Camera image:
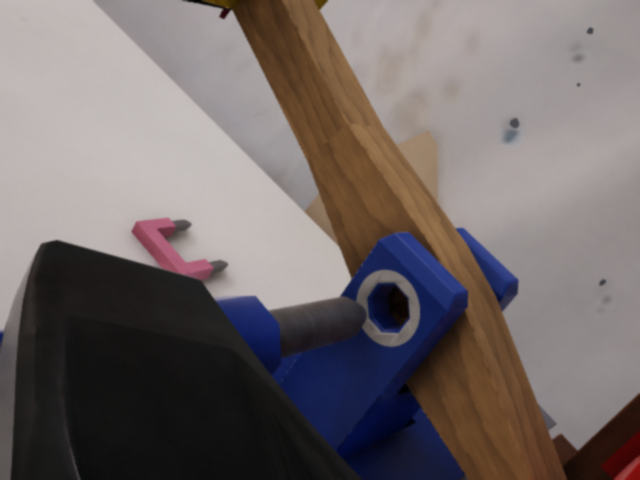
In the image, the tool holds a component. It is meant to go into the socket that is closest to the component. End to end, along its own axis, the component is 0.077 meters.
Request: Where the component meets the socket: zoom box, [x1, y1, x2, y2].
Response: [260, 200, 470, 410]
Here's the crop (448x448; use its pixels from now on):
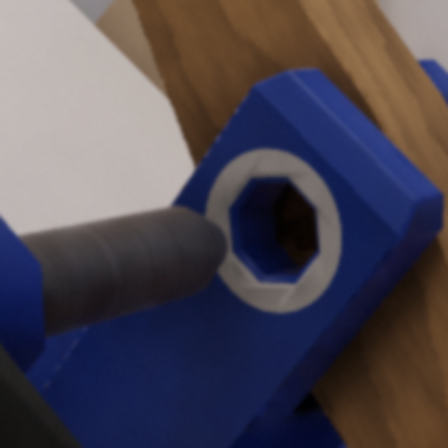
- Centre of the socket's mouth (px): [271, 230]
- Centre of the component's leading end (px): [207, 244]
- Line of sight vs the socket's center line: 36.0 degrees
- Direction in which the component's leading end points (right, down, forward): [0.54, -0.03, 0.84]
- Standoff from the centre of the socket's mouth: 0.50 cm
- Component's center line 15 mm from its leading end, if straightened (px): [96, 270]
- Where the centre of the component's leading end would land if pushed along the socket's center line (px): [239, 237]
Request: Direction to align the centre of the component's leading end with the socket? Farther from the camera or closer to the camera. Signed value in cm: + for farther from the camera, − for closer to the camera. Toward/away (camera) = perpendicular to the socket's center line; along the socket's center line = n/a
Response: -0.38
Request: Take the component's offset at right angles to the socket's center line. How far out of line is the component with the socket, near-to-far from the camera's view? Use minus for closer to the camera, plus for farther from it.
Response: +3.8 mm
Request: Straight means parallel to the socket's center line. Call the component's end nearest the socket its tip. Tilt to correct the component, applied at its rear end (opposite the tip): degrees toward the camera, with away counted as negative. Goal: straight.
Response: -7.6°
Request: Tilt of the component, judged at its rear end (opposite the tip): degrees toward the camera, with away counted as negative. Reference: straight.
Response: 7.6°
